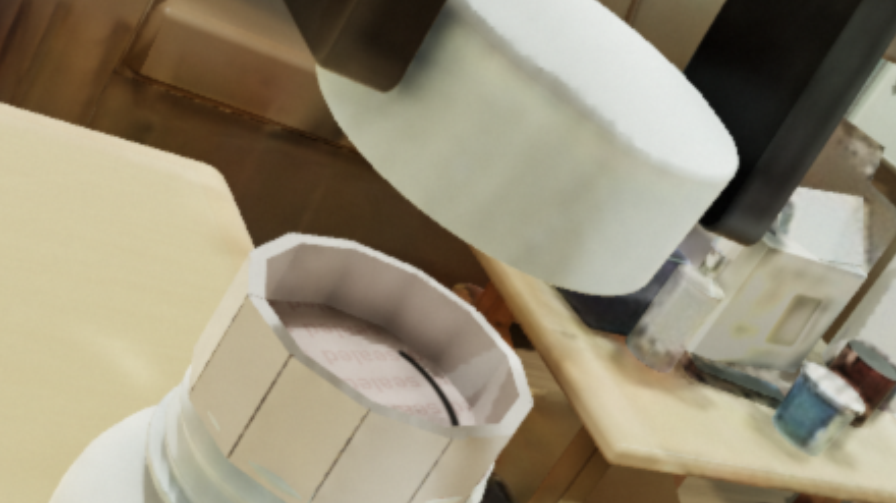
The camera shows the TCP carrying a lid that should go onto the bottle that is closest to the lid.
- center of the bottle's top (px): (396, 329)
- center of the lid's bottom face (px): (494, 158)
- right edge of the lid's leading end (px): (652, 270)
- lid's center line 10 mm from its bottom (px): (544, 89)
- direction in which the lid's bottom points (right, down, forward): [-0.59, 0.74, 0.32]
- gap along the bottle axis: 25 mm
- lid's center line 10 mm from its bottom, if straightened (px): (541, 85)
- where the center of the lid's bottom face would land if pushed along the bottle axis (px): (384, 332)

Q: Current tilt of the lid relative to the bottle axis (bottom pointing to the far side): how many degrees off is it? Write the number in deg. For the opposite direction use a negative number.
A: 5

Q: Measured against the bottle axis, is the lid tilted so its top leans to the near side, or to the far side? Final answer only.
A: near side

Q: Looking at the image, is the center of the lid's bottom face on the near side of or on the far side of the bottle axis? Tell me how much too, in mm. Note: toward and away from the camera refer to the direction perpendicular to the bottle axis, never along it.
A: near side, 2 mm

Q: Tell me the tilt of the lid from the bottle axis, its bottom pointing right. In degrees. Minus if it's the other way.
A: -3
